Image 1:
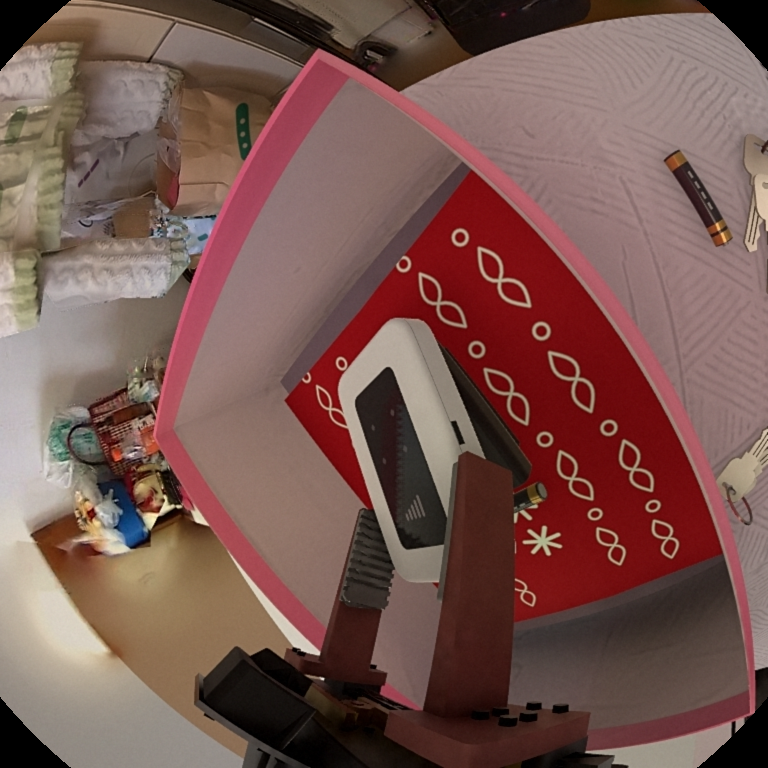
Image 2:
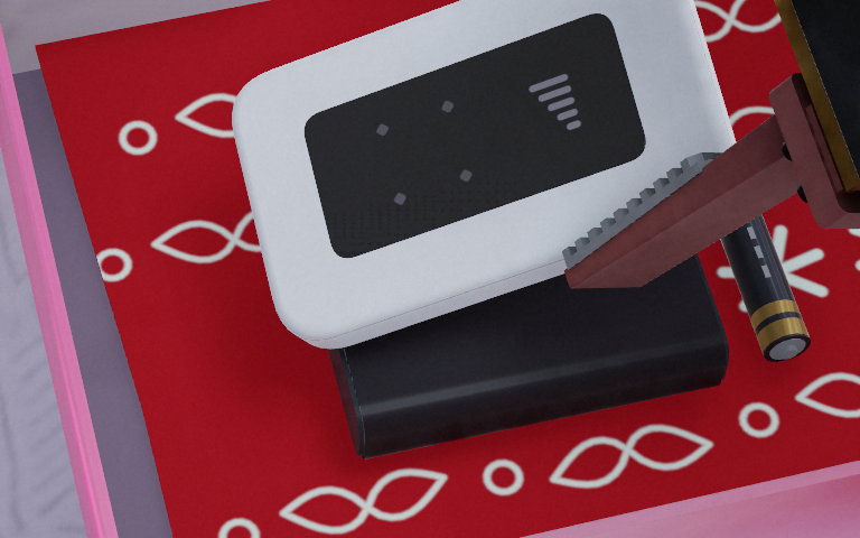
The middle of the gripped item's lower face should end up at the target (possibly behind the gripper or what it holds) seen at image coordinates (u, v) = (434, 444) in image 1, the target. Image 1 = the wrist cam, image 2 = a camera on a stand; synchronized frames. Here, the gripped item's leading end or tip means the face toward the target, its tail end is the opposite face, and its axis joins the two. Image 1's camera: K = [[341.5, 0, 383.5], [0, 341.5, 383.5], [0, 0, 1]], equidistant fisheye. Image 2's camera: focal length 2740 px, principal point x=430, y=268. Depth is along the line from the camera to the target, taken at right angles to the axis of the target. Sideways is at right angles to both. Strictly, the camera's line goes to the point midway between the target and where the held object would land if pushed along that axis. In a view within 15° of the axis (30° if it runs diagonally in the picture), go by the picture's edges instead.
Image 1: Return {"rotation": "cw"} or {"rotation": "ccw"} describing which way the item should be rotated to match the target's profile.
{"rotation": "ccw"}
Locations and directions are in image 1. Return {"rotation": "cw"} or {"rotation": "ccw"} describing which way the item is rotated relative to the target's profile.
{"rotation": "cw"}
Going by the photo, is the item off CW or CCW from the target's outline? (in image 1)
It's off 2° CW.
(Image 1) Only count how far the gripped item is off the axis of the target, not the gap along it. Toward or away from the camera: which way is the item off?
Toward the camera
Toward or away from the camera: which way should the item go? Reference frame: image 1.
Away from the camera
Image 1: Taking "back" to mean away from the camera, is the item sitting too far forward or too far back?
too far forward
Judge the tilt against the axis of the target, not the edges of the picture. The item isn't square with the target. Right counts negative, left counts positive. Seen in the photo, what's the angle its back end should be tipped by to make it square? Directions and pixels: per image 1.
-26°
